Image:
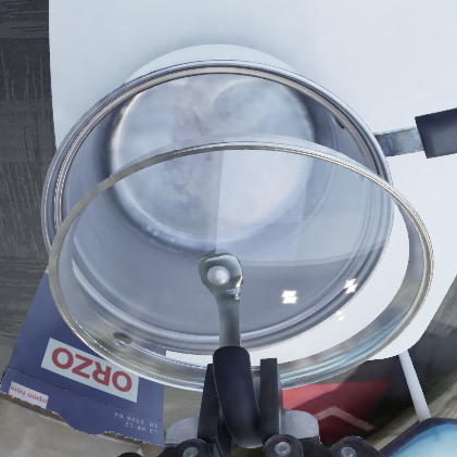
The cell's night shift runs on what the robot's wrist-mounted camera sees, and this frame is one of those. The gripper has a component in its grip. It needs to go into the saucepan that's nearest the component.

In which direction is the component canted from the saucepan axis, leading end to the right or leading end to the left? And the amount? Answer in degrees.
right, 3 degrees

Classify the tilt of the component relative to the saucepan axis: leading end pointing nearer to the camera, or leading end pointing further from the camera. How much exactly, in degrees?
nearer, 7 degrees

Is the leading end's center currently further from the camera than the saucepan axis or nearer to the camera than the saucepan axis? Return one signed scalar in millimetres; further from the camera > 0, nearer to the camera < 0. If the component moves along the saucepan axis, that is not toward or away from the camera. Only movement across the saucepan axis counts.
8.0
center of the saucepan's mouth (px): (219, 243)
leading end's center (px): (241, 286)
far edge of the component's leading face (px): (246, 367)
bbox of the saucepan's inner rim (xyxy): [47, 66, 390, 352]
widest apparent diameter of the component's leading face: 344 px
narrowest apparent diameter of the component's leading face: 235 px

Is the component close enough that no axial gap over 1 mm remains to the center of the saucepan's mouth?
no
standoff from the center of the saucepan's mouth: 22.6 mm
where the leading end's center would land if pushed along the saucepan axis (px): (238, 255)
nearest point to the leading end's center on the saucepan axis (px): (221, 275)
